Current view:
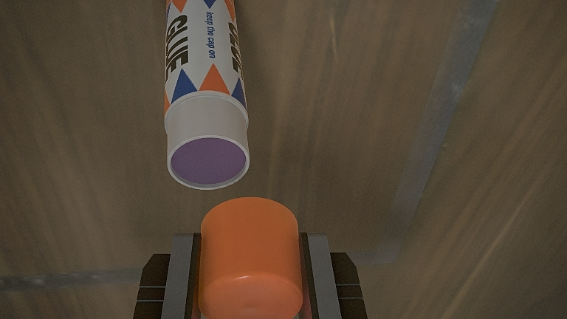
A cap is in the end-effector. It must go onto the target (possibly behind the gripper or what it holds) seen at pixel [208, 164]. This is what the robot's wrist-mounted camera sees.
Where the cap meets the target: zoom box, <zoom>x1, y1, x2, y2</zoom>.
<zoom>130, 79, 370, 319</zoom>
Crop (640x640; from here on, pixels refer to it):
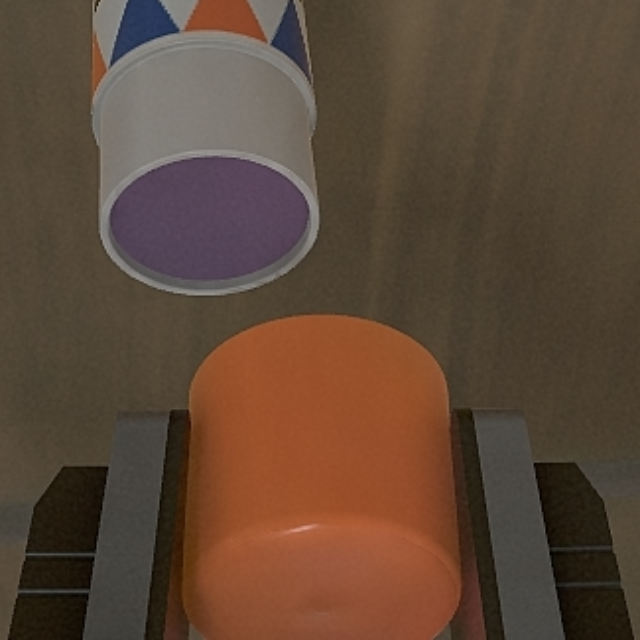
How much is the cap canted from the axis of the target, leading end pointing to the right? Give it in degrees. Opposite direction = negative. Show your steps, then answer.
Leading end at x=319, y=400
20 mm back along its center line: x=322, y=563
If it were straight, that would be at x=337, y=571
The difference has a component of 14.8 px to the left
At about 10.42 px/mm, that's 14.8 / 10.42 = 1.4 mm
Its back end leans asin(1.4 / 20) = 4° that way, so its leading end points to the right
Answer: +4
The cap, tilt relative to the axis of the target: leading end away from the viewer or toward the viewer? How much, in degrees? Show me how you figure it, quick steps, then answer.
Leading end at x=319, y=400
20 mm back along its center line: x=322, y=563
If it were straight, that would be at x=337, y=571
The difference has a component of 8.3 px toward the viewer
At about 5.09 px/mm, that's 8.3 / 5.09 = 1.6 mm
Its back end leans asin(1.6 / 20) = 5° that way, so its leading end points away from the viewer
Answer: 5° away
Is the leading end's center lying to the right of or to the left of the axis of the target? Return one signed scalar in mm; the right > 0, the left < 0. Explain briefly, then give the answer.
Leading end at x=319, y=400, target at x=210, y=227
Gap along the axis ≈ 23.0 mm
Pushed straight on, it lands at x=301, y=236
Its miss has a component of 89.7 px to the right
Scale that way ≈ 8.78 px/mm
Offset = 89.7 / 8.78 = 10.2 mm
Answer: +10.2
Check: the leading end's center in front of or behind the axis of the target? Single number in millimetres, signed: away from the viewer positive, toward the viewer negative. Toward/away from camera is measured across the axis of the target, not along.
+2.9
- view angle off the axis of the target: 48°
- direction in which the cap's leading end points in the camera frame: [-0.06, -0.69, 0.72]
